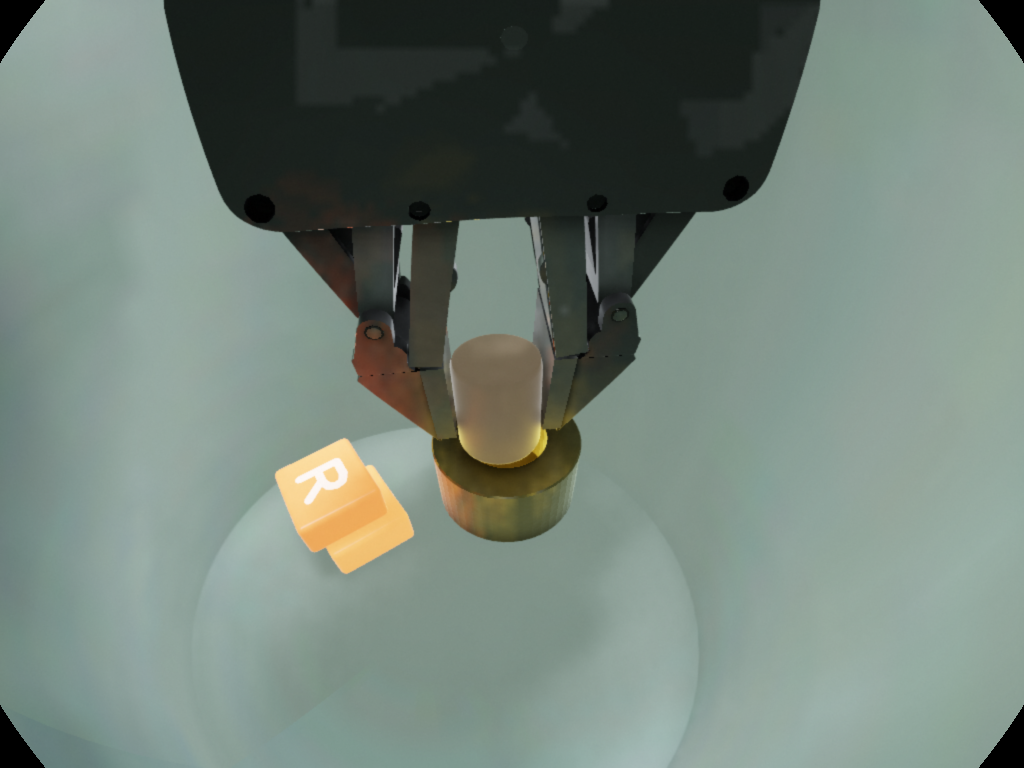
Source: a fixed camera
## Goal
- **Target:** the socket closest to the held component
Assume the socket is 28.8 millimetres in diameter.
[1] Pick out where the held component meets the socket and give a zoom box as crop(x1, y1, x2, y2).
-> crop(370, 350, 570, 550)
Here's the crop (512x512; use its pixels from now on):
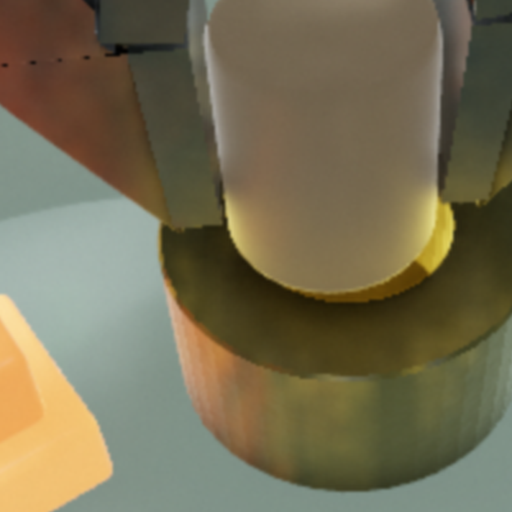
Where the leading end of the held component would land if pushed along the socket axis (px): (332, 229)
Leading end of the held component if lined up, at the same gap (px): (349, 213)
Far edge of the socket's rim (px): (347, 151)

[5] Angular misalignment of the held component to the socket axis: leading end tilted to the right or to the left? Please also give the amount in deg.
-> 1° right
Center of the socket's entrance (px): (349, 222)

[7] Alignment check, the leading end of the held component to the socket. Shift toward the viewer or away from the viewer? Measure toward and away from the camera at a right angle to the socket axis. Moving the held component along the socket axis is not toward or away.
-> Away
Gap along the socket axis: 2 mm
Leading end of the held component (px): (332, 221)
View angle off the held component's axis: 44°
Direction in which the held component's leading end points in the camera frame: [0.01, 0.78, 0.62]
